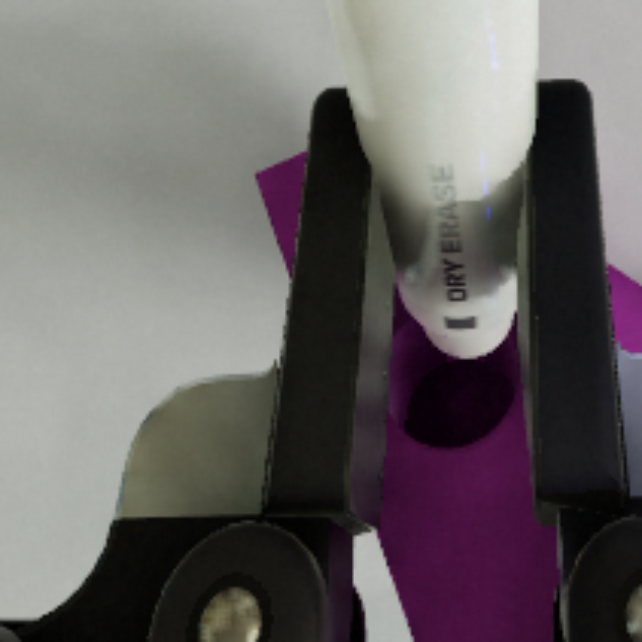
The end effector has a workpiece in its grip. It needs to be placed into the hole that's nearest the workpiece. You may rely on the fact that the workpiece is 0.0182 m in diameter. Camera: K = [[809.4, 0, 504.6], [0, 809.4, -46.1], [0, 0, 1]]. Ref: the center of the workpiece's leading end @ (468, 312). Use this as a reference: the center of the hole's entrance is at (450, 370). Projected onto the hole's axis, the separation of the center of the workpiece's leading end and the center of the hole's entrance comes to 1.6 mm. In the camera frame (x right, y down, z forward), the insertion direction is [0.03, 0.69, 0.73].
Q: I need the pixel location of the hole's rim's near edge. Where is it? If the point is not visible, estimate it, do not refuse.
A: (466, 445)
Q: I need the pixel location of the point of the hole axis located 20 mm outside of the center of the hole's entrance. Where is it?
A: (436, 319)
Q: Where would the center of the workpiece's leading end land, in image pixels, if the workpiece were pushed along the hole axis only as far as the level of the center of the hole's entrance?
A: (468, 316)
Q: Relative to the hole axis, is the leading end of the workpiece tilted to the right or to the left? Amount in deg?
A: Left, 2°
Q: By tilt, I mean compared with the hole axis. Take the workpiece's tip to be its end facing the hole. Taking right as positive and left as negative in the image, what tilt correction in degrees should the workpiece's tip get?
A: 2°
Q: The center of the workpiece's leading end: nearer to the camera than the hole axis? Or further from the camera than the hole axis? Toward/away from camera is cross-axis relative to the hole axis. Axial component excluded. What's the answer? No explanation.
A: Further
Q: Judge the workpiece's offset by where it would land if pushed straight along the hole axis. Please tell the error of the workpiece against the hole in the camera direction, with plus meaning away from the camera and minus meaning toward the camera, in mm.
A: +6.4 mm
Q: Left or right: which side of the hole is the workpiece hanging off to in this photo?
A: right
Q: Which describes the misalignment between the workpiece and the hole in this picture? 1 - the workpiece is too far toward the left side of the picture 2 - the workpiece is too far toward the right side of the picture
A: 2
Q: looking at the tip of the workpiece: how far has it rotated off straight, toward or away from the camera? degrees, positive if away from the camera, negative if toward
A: -2°
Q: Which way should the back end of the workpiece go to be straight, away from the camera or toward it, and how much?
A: Toward the camera, 2 degrees.
